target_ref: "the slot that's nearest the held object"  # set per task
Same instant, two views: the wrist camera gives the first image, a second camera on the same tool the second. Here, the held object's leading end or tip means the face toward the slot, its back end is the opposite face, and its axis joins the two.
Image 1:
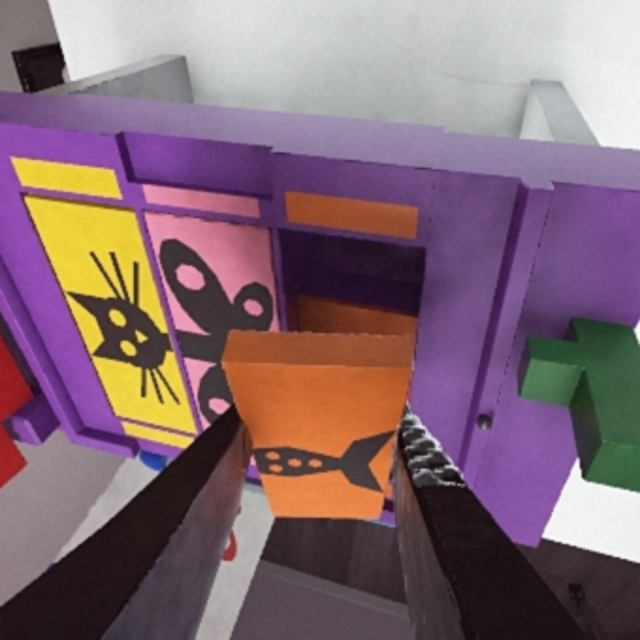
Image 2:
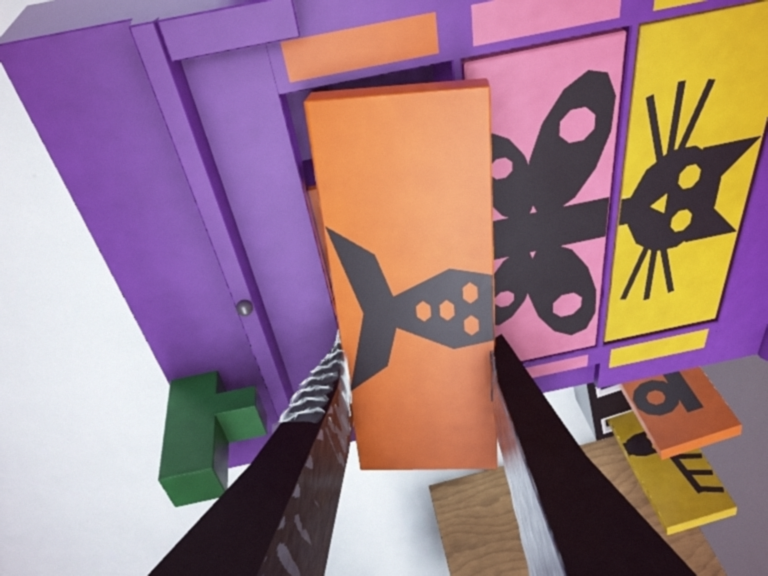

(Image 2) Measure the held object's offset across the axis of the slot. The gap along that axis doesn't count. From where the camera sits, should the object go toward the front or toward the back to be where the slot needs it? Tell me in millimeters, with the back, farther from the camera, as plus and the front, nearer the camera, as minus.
+2.6 mm
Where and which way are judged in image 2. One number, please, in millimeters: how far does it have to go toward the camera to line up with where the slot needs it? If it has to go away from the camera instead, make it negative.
-2.6 mm
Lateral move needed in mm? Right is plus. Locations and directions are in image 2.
-2.2 mm
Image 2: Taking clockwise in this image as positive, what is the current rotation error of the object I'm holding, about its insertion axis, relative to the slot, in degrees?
+3°
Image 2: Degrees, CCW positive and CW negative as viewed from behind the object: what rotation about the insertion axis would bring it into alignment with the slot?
3°
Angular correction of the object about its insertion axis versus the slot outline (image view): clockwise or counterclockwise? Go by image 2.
counterclockwise
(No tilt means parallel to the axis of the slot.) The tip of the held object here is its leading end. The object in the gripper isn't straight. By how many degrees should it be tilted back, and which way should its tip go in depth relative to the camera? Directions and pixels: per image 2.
13°, tip toward the camera
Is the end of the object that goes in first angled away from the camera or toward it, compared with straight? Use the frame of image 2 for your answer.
away
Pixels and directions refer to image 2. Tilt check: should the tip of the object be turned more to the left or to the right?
left
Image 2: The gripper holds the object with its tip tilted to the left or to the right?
The tip is tilted to the right.
